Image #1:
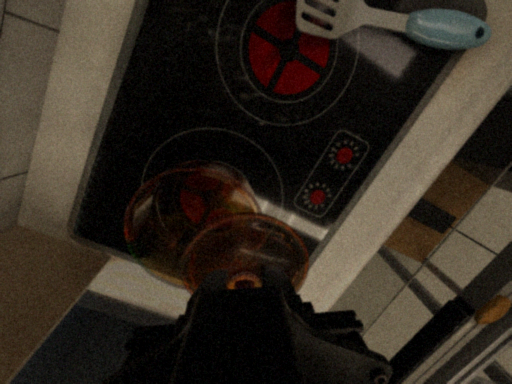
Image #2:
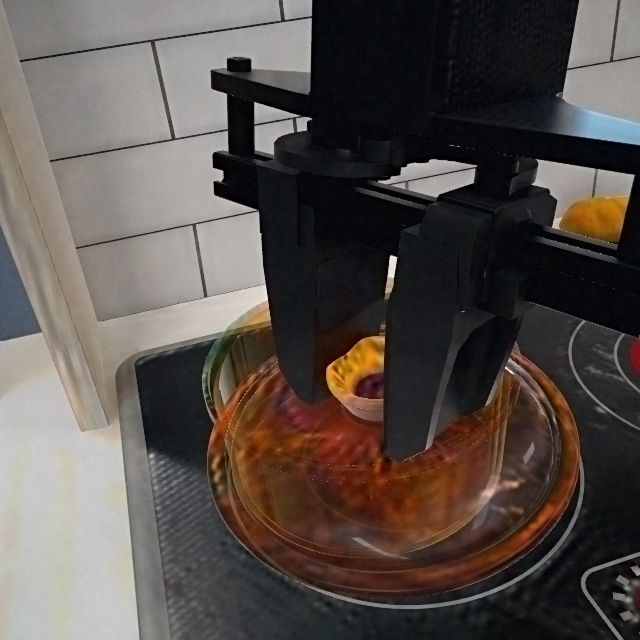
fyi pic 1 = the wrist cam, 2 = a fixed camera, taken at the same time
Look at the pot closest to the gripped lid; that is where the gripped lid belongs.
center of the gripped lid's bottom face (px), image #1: (245, 267)
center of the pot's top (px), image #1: (196, 234)
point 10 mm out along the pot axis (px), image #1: (193, 243)
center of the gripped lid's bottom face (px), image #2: (387, 435)
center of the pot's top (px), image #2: (359, 360)
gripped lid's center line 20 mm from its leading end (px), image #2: (381, 369)
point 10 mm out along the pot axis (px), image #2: (356, 330)
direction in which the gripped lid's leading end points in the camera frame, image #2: [0.12, 0.81, 0.58]
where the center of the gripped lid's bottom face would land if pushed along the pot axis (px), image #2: (388, 453)
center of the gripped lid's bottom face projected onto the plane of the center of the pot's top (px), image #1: (245, 262)
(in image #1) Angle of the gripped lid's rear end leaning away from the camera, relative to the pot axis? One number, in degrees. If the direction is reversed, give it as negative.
3
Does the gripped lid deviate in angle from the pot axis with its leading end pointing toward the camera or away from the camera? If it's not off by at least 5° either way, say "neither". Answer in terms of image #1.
neither
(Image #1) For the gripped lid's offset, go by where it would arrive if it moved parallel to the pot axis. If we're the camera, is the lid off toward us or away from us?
away from us
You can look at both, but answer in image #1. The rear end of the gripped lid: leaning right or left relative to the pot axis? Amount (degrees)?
right, 1°
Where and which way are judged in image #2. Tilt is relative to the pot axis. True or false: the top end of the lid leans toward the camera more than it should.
True
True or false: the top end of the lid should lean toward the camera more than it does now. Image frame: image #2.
False
